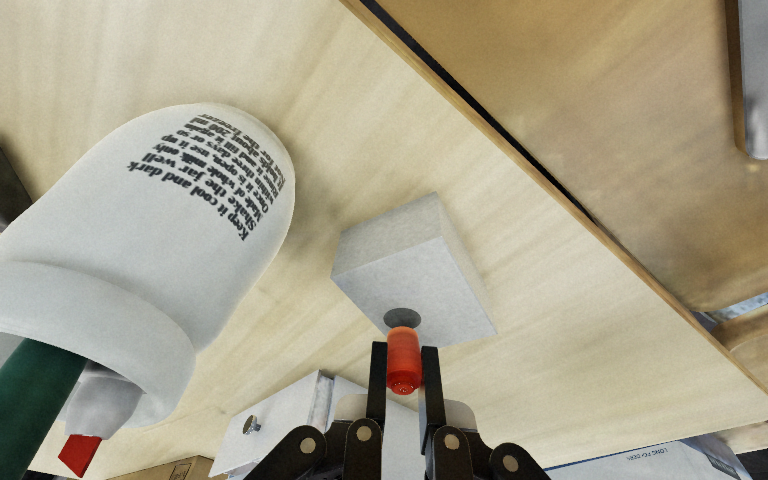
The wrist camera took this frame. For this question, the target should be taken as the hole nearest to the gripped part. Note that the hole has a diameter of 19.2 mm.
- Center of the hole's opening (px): [402, 319]
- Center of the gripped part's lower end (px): [402, 335]
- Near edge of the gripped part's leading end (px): [402, 325]
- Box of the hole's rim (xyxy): [383, 307, 421, 330]
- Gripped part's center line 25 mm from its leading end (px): [402, 383]
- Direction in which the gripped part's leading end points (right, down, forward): [0.04, -0.60, 0.80]
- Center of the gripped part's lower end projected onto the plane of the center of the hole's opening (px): [402, 326]

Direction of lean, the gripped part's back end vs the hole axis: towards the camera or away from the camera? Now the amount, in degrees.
Towards, 4°

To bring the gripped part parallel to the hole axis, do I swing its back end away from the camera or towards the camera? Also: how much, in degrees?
Away, 4°

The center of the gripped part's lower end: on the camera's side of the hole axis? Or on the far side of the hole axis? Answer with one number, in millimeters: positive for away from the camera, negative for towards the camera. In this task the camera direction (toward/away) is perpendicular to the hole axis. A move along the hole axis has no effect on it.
5.9

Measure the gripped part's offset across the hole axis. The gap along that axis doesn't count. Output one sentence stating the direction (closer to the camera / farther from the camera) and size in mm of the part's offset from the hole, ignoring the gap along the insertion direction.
The part is 5.9 mm farther from the camera.

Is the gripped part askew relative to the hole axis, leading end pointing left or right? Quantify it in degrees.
Left, 1°

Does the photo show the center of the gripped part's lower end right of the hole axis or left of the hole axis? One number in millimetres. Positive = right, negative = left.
0.2
